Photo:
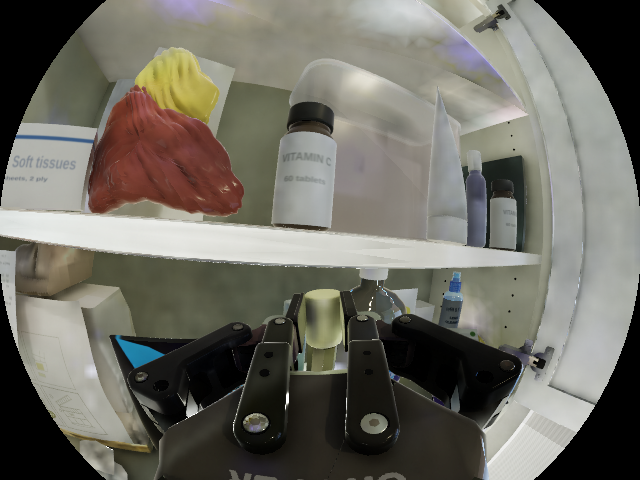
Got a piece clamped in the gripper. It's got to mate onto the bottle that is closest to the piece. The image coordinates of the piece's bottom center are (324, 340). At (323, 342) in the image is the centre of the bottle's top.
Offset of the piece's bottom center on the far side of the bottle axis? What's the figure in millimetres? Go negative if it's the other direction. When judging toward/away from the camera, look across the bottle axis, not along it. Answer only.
-2.0

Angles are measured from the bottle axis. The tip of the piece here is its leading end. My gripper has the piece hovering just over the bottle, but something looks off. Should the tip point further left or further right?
Further left.

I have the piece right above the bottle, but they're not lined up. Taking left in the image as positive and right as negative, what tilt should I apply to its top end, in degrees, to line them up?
-7.1°
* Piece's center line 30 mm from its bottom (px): (322, 300)
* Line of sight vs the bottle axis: 62.8°
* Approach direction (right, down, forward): [-0.08, 1.00, 0.01]
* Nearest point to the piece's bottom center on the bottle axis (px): (323, 339)
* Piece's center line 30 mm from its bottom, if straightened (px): (328, 300)
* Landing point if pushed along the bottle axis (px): (323, 344)
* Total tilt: 7.3°
